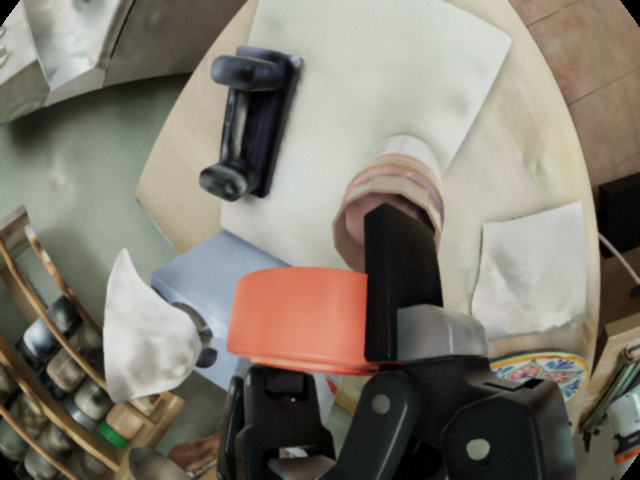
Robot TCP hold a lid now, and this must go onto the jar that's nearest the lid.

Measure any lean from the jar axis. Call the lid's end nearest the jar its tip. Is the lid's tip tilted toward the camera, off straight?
Yes.
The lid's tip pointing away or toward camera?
toward
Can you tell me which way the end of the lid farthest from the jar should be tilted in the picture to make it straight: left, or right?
Left
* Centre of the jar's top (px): (384, 240)
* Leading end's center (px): (324, 303)
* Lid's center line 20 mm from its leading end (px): (318, 368)
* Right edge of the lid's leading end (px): (410, 309)
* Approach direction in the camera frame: [0.35, -0.54, 0.77]
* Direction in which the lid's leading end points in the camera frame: [0.10, -0.86, 0.50]
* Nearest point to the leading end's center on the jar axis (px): (360, 317)
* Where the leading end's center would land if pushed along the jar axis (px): (359, 231)
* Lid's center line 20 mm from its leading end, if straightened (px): (298, 355)
